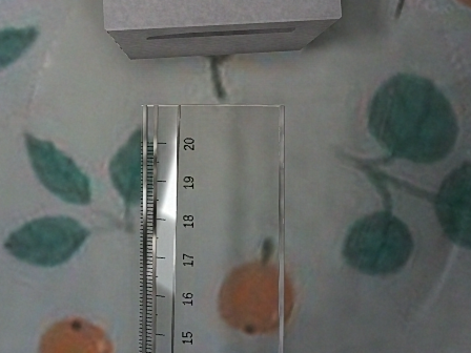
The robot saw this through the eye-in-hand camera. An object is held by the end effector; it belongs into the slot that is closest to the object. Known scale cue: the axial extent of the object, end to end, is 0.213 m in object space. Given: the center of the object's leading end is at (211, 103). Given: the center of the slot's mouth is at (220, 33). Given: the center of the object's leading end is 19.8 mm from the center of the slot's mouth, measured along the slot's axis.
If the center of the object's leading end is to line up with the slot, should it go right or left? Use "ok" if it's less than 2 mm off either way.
Right
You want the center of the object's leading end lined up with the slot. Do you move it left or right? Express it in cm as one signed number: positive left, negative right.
-0.36
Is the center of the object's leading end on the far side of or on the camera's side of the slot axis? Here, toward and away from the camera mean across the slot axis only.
Camera's side
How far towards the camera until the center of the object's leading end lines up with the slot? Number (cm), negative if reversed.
-0.81
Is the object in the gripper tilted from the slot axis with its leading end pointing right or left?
Right
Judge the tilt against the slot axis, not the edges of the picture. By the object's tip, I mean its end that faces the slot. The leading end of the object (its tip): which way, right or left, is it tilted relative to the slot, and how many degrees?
Right, 4°
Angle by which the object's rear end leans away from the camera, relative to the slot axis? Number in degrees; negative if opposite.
3
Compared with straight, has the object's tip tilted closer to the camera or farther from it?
Closer to the camera.
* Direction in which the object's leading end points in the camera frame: [0.00, -1.00, 0.02]
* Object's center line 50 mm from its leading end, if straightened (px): (223, 301)
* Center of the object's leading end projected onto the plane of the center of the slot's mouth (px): (207, 28)
